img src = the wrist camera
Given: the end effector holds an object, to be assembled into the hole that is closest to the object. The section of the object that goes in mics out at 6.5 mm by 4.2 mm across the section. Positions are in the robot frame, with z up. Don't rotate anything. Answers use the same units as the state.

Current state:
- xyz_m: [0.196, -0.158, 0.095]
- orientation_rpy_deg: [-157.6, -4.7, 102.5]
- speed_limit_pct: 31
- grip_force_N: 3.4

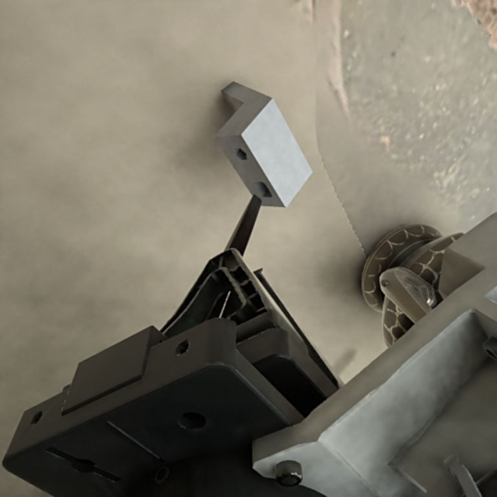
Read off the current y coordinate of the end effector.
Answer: -0.158 m

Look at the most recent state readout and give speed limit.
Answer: 31%
